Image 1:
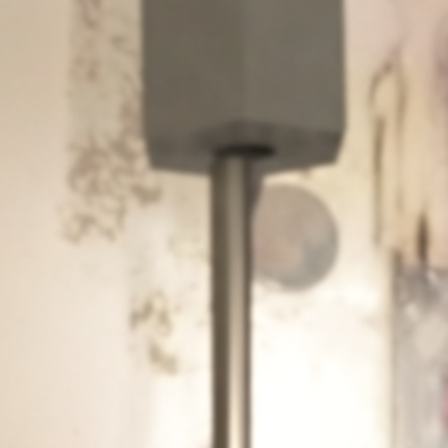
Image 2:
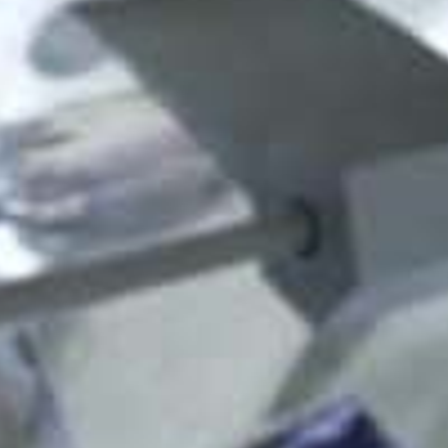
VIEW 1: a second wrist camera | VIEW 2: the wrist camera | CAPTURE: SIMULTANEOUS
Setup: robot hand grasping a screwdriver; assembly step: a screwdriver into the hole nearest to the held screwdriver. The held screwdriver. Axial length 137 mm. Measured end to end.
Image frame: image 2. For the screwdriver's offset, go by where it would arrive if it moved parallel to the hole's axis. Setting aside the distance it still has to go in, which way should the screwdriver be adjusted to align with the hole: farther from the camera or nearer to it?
Farther
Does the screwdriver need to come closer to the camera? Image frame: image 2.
No.
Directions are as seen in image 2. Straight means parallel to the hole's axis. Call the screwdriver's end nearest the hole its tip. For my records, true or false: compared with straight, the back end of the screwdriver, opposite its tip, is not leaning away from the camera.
True
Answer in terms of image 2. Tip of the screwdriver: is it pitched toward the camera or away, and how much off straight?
Away, 2°
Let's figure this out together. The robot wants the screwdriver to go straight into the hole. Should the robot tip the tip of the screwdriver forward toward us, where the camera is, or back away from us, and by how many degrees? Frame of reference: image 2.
Forward toward us, 2 degrees.
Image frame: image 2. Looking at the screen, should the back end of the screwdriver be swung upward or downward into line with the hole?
upward
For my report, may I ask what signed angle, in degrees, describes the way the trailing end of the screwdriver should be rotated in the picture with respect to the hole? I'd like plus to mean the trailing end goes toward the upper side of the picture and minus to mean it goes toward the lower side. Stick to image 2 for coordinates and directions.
+2°
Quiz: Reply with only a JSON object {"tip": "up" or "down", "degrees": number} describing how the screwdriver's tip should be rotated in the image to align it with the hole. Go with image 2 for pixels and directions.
{"tip": "down", "degrees": 2}
